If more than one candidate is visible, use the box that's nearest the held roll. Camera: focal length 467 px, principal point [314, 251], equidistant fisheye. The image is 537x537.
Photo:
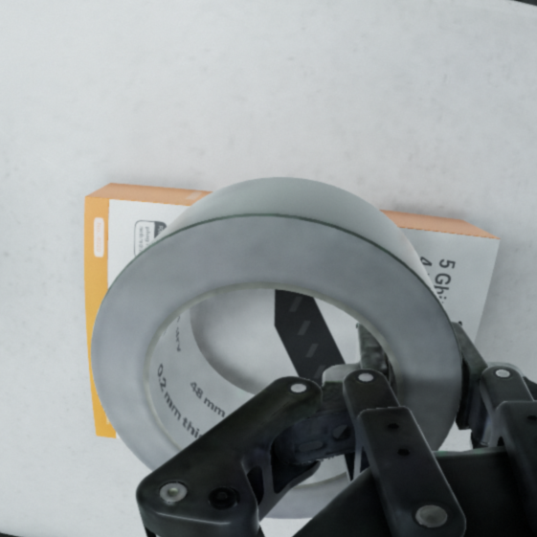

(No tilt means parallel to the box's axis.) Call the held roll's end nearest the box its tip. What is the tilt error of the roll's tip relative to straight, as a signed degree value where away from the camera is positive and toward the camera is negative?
-2°

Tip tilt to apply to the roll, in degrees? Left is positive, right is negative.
+11°

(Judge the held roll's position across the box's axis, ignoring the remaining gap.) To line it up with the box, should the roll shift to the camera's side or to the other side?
the other side

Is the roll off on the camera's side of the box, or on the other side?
the camera's side
